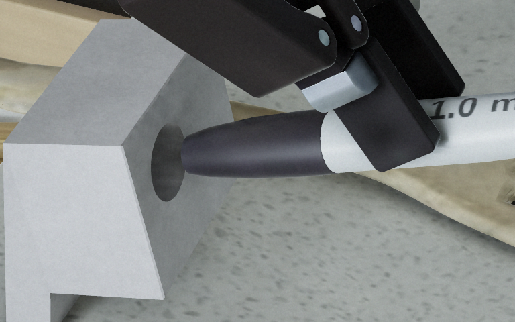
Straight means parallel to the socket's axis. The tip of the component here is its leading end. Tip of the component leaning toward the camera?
No
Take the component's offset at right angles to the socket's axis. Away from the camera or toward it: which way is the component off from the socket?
toward
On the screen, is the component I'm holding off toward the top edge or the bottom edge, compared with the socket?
top
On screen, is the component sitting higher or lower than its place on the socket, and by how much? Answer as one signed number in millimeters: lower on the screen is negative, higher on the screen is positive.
+3 mm
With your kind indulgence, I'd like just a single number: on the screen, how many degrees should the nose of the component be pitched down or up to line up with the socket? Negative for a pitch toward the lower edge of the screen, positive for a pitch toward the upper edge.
+6°
